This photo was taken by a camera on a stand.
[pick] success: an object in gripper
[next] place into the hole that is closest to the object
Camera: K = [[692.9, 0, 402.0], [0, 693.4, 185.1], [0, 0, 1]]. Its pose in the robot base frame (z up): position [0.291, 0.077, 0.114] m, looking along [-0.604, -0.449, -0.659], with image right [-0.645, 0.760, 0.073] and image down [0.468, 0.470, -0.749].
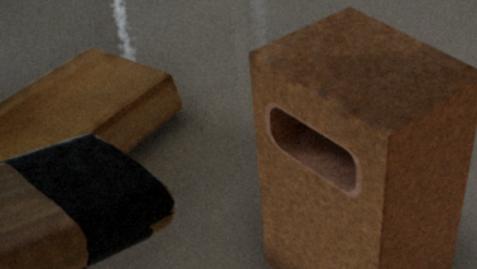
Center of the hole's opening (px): (311, 149)
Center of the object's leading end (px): (133, 177)
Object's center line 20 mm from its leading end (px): (35, 216)
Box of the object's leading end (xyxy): [91, 131, 178, 224]
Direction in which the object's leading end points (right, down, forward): [0.57, -0.35, 0.75]
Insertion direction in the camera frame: [0.65, -0.47, 0.60]
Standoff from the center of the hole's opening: 35 mm
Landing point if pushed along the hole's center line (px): (270, 105)
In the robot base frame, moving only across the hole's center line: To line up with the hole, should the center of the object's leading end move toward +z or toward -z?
-z
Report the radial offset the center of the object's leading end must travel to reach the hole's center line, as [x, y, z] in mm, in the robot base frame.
[0.0, 13.4, -5.1]
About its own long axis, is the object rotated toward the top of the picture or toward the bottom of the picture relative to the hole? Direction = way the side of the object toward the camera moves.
Down
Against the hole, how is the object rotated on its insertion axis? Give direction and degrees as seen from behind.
Clockwise 3°
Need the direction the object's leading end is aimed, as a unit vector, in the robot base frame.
[-0.98, -0.07, -0.19]
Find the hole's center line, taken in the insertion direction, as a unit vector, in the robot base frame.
[-1.00, 0.00, 0.00]
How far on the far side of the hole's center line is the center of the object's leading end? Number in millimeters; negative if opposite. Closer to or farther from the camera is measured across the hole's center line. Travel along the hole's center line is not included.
6
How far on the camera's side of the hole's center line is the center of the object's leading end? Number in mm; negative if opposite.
-6
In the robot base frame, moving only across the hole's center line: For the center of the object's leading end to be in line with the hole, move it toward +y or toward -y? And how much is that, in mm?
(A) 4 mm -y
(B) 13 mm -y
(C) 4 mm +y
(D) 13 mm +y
D
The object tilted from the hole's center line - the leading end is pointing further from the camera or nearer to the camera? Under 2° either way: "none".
Further
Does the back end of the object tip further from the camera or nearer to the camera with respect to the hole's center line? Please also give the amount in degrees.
Nearer, 10°
